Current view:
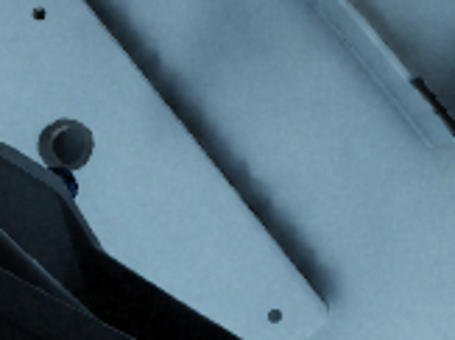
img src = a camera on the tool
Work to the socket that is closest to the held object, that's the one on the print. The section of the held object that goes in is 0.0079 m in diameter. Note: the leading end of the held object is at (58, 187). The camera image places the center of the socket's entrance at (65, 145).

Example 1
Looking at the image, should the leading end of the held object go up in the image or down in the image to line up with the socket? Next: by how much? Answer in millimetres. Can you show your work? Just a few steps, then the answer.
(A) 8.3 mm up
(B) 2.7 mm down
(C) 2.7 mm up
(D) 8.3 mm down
Leading end at (58, 187), socket at (65, 145)
Gap along the axis ≈ 33.9 mm
Pushed straight in, it lands at (81, 181)
Its miss has a component of 35.8 px down in the image
Scale that way ≈ 4.31 px/mm
Offset = 35.8 / 4.31 = 8.3 mm
Final answer: A
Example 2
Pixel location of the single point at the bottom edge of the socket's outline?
(65, 164)
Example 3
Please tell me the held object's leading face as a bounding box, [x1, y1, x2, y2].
[39, 166, 78, 208]
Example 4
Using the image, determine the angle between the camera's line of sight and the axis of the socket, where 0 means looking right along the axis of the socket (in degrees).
8
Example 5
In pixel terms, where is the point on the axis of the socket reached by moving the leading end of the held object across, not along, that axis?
(39, 143)
